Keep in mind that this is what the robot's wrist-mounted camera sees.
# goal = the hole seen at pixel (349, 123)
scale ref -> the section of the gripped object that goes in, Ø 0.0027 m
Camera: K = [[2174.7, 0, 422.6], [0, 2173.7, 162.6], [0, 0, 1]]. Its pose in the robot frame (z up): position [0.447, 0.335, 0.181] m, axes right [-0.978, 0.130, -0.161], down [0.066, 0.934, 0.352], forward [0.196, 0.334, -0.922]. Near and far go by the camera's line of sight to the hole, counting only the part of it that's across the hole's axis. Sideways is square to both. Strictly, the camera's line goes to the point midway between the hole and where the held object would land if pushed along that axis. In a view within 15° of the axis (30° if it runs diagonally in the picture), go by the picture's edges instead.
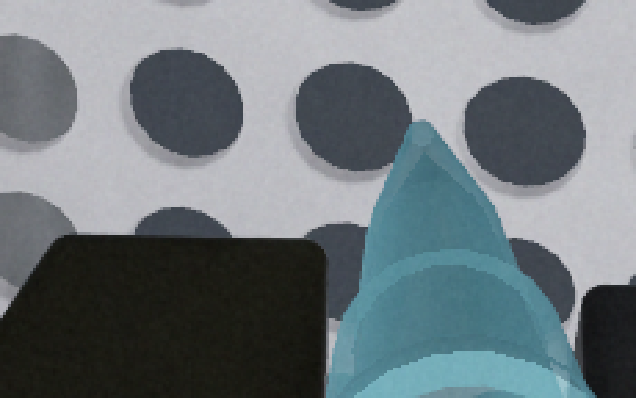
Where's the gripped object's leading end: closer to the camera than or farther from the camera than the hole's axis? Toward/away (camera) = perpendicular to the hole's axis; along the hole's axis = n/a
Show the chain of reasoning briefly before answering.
Leading end at (421, 132), hole at (349, 123)
Gap along the axis ≈ 2.8 mm
Pushed straight in, it lands at (429, 116)
Its miss has a component of 42.9 px closer to the camera
Scale that way ≈ 15.21 px/mm
Offset = 42.9 / 15.21 = 2.8 mm
Final answer: closer

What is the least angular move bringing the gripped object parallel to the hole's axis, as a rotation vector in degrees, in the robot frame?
[-10, 12, 0]

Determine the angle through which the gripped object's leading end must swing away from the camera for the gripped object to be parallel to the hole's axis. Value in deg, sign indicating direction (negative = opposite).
-15

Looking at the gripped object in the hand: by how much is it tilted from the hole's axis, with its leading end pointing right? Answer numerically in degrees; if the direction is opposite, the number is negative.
-4

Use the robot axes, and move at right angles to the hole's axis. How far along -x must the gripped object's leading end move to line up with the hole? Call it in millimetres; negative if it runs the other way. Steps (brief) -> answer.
Move right ≈ -4.1 mm, along [-0.83, 0.56, 0.00]
Move farther from the camera ≈ 2.8 mm, along [0.56, 0.83, 0.00]
x: -4.1 × -0.83 + 2.8 × 0.56 = 5.0 mm
Final answer: -5.0

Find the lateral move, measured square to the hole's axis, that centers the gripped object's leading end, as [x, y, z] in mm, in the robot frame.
[5.0, 0.1, 0.0]
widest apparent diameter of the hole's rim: 126 px
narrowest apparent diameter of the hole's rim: 116 px
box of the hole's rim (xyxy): [287, 63, 412, 182]
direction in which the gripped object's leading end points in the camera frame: [-0.02, -0.16, 0.99]
